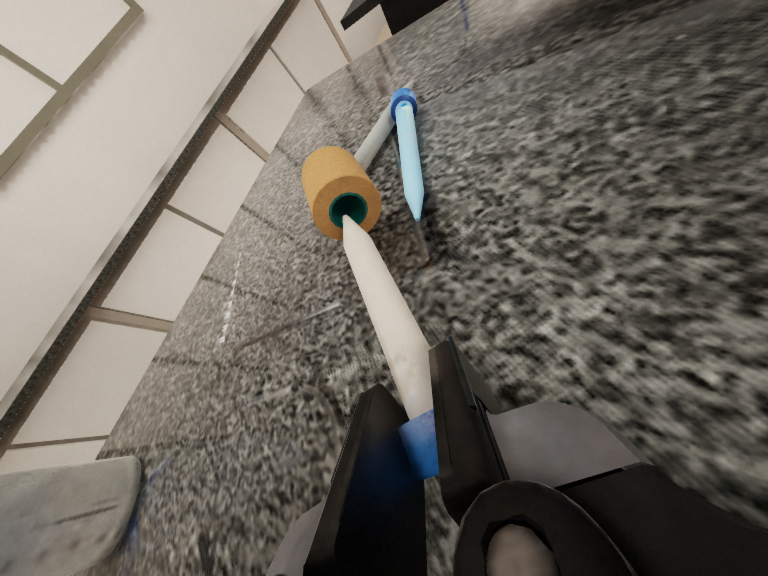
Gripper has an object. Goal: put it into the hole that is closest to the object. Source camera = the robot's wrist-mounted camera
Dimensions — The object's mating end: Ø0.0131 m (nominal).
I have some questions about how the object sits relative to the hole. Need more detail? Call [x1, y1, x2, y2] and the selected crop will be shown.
[290, 170, 420, 300]
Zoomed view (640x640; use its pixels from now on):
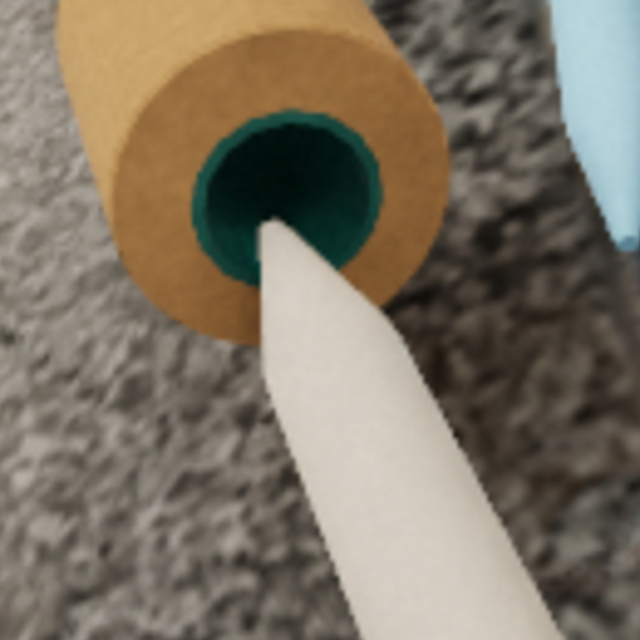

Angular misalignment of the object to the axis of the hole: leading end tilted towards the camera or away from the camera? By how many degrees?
1° towards

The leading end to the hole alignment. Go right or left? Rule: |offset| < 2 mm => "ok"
right

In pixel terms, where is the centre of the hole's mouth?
[289, 205]

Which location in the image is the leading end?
[273, 232]

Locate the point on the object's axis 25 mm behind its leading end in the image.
[343, 384]

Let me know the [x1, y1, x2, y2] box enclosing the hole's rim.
[203, 122, 371, 279]

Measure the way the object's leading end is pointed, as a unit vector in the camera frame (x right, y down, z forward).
[-0.35, -0.74, 0.57]

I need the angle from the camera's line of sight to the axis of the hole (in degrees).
34

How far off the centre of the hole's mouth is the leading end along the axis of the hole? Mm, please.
2.9 mm

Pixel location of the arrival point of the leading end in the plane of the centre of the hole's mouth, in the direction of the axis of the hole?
[266, 217]
